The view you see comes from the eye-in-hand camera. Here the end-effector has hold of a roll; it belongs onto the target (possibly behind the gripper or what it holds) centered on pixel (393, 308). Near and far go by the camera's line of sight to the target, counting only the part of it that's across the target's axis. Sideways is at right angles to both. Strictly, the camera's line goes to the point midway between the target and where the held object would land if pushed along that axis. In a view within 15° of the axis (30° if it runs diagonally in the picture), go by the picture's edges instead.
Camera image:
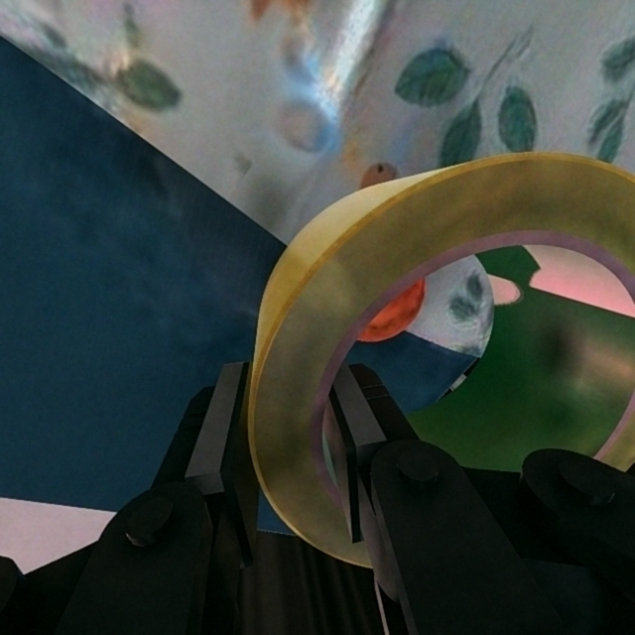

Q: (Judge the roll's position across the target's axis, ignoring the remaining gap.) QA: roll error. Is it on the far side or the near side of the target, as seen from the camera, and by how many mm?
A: Far side, 4 mm

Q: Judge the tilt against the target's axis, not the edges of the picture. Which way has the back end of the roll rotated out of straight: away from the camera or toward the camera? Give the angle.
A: Toward the camera, 8°

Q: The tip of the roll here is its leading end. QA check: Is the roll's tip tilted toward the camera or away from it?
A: The tip is tilted 8° away from the camera.
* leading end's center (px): (400, 333)
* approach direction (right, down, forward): [-0.24, -0.43, 0.87]
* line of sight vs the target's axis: 37°
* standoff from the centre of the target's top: 9 mm
